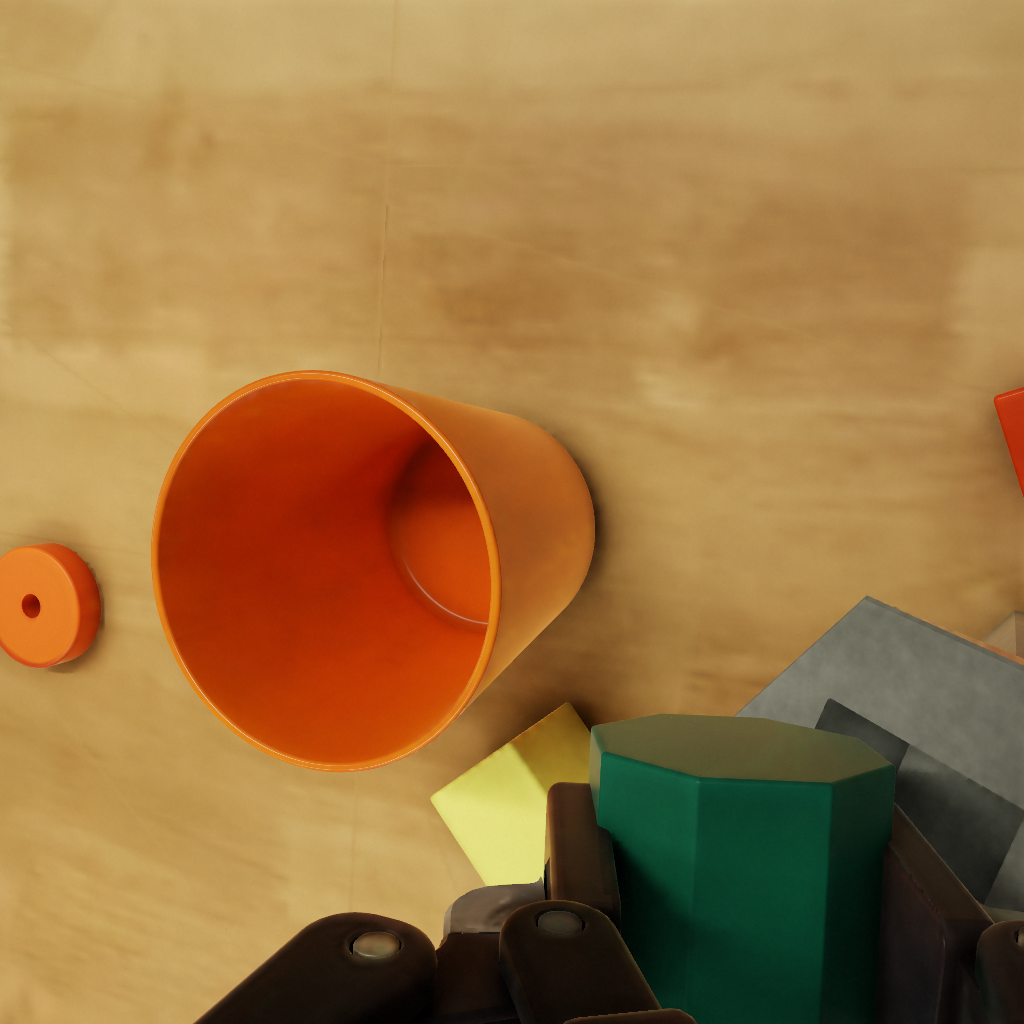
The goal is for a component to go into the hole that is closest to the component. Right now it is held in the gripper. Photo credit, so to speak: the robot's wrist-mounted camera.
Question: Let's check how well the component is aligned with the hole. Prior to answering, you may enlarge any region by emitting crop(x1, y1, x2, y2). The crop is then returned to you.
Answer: crop(434, 434, 1024, 1024)
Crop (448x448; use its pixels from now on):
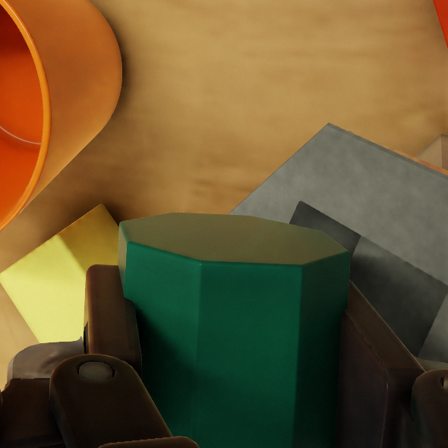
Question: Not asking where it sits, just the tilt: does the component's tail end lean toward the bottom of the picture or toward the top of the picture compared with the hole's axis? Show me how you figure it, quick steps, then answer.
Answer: Leading end at [280, 322]
30 mm back along its center line: [182, 357]
If it were straight, that would be at [160, 295]
The difference has a component of 55.7 px toward the bottom of the picture
At about 6.14 px/mm, that's 55.7 / 6.14 = 9.1 mm
Its tail end leans asin(9.1 / 30) = 18° that way, so its leading end points toward the top of the picture
So: down
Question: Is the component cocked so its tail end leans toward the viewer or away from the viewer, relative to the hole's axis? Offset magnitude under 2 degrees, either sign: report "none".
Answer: toward
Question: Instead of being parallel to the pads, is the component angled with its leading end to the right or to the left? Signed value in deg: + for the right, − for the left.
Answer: 46
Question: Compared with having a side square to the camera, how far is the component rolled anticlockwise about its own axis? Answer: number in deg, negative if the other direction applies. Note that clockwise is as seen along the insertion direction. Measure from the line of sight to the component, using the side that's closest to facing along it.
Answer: -31
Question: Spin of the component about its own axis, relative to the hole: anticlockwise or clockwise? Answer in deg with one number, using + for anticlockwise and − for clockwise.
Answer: 14
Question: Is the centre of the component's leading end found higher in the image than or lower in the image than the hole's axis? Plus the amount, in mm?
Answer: 0.2 mm lower
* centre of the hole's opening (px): [325, 331]
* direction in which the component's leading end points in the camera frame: [0.71, 0.01, 0.70]
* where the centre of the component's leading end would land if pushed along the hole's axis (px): [325, 332]
